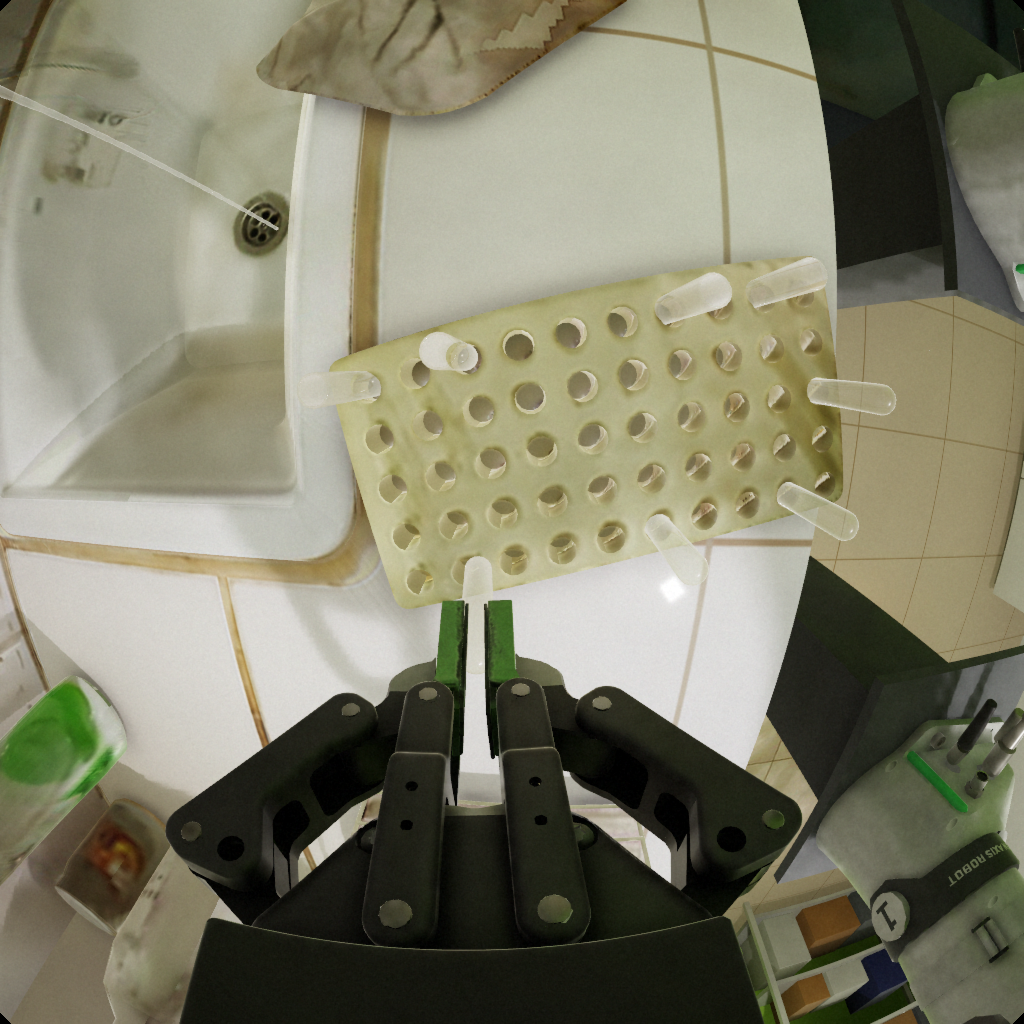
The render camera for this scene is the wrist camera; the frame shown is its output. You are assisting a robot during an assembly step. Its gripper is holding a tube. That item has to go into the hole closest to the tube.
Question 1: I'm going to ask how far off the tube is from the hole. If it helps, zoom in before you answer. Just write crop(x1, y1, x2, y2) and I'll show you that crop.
crop(410, 510, 520, 620)
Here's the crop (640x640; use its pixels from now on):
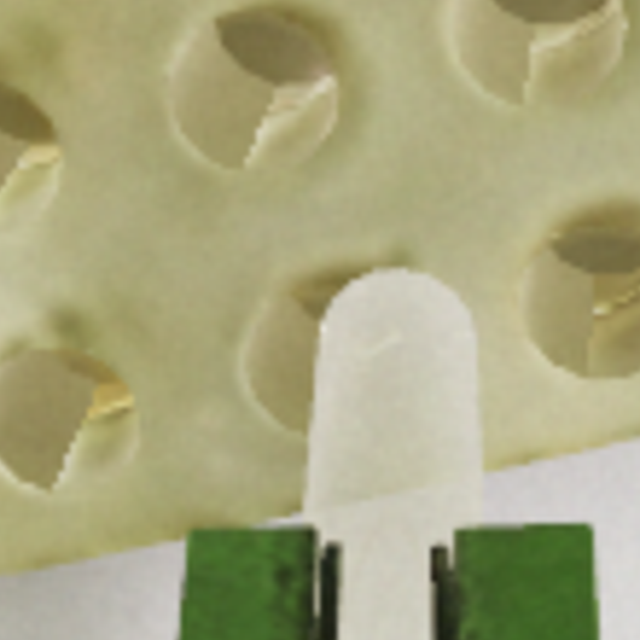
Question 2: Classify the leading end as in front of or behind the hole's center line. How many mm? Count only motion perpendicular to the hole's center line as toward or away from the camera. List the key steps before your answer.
Leading end at (397, 339), hole at (326, 364)
Gap along the axis ≈ 3.4 mm
Pushed straight in, it lands at (401, 321)
Its miss has a component of 59.4 px toward the viewer
Scale that way ≈ 12.46 px/mm
Offset = 59.4 / 12.46 = 4.8 mm
Answer: in front, 4.8 mm
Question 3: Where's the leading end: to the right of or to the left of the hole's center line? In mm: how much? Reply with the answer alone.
right, 4.6 mm
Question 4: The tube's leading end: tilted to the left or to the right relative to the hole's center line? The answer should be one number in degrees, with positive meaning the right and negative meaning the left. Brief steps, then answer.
Leading end at (397, 339)
30 mm back along its center line: (392, 528)
If it were straight, that would be at (356, 524)
The difference has a component of 36.5 px to the right
At about 16.03 px/mm, that's 36.5 / 16.03 = 2.3 mm
Its back end leans asin(2.3 / 30) = 4° that way, so its leading end points to the left
Answer: -4
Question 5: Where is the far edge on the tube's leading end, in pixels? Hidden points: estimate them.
(379, 409)
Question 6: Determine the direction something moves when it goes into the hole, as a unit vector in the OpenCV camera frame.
[0.02, -0.28, 0.96]
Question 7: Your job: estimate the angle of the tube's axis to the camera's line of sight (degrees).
23°
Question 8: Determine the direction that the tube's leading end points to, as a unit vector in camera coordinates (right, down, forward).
[-0.05, -0.29, 0.96]
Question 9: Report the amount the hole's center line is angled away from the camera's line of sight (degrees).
24°
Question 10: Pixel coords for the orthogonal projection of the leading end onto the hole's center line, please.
(321, 382)
